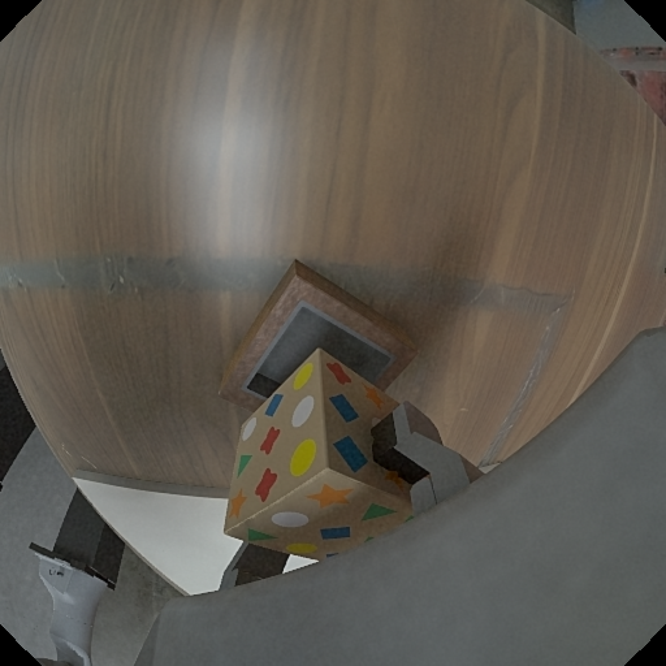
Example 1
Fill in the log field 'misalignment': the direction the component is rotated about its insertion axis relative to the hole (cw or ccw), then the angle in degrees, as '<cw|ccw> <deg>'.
cw 6
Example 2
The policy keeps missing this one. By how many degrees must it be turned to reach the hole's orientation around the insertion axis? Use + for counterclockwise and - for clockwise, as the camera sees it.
6°
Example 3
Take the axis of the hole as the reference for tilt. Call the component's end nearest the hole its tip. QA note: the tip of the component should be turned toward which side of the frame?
Left
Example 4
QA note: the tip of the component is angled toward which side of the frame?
Right
